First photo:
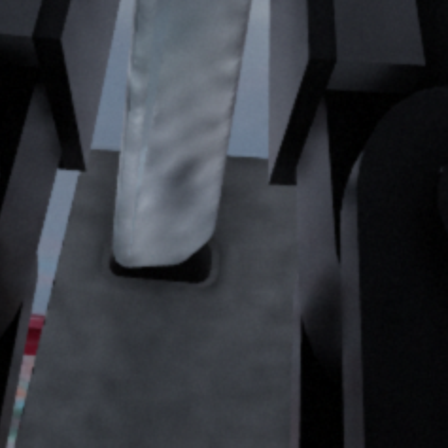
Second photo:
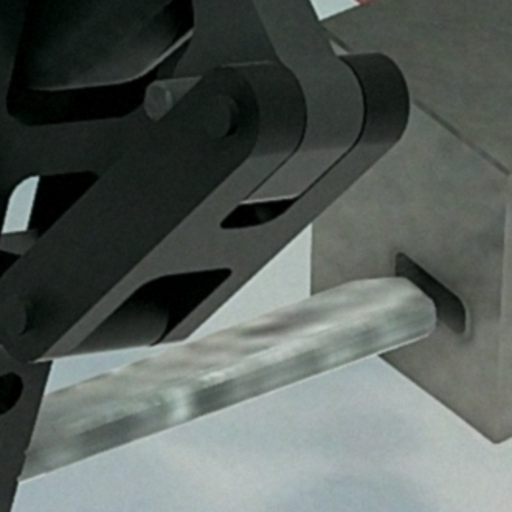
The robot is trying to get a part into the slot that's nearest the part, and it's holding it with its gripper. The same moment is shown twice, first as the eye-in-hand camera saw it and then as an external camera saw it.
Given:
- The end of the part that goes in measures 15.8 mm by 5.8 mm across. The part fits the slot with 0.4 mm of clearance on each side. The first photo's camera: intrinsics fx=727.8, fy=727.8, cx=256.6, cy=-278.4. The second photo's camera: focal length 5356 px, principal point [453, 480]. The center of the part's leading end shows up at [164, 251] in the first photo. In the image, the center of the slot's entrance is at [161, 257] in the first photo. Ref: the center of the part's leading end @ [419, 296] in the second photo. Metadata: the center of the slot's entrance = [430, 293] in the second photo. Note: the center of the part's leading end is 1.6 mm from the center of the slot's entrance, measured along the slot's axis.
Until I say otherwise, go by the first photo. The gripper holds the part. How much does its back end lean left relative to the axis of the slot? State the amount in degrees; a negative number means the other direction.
0
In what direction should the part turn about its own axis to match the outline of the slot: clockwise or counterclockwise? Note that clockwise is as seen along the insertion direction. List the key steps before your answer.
Across its leading end, its midline runs from [138, 256] to [189, 246]
Matched to the slot, that would run from [139, 249] to [189, 253]
So it's rolled about 15° counterclockwise
Final answer: Clockwise
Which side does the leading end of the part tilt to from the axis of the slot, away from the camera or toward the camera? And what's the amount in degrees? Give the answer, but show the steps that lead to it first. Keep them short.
If it were straight, the part would be seen about 30° from end-on
It's seen about 26° from end-on
Its back end leans 30 - 26 = 4° toward the camera, so its leading end points away from the camera
Final answer: 4° away
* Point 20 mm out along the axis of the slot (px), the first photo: [171, 177]
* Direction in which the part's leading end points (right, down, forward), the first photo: [-0.12, 0.88, 0.47]
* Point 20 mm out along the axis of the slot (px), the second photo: [317, 342]
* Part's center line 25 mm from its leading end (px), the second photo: [279, 347]
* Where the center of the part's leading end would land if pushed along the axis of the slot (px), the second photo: [428, 292]
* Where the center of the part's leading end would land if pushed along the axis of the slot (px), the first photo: [163, 257]
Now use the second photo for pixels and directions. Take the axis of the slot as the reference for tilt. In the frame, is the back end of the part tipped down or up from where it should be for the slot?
up
